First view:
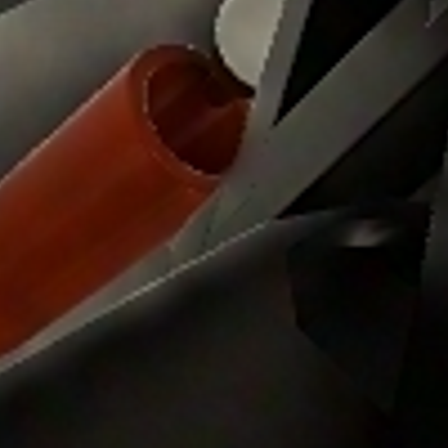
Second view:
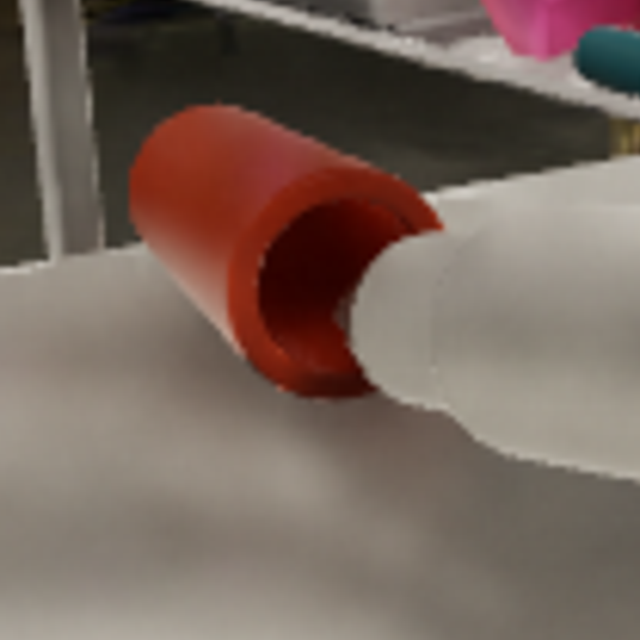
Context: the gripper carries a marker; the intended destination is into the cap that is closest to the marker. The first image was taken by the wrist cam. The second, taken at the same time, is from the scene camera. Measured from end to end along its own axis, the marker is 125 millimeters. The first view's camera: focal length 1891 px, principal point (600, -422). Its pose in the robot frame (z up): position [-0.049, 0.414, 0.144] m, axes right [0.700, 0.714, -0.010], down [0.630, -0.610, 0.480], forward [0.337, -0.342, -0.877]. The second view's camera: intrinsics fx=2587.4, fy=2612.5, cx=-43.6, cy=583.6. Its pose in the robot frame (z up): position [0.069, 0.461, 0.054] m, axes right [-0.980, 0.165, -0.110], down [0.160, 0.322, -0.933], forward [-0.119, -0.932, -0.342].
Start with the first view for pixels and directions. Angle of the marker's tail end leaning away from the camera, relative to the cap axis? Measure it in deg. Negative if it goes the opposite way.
-12
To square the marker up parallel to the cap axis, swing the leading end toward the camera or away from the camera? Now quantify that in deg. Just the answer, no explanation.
Toward, 12°
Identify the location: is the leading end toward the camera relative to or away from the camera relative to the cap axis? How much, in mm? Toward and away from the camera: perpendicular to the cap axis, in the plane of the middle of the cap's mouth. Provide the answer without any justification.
Away, 1.5 mm
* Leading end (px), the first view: (206, 104)
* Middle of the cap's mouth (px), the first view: (198, 115)
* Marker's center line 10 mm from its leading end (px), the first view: (255, 53)
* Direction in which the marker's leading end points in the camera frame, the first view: [-0.58, 0.63, 0.52]
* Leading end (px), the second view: (341, 310)
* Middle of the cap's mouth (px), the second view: (343, 287)
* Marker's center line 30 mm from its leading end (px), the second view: (572, 334)
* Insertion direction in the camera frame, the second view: [-0.17, -0.33, 0.93]
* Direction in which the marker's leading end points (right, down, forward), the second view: [-0.31, -0.15, 0.94]
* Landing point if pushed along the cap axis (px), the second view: (340, 309)
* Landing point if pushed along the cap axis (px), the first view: (204, 106)
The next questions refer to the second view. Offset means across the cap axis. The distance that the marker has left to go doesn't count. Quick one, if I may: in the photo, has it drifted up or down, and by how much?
Down, 1.5 mm
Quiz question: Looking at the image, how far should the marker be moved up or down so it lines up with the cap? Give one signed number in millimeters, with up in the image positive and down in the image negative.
+1.5 mm
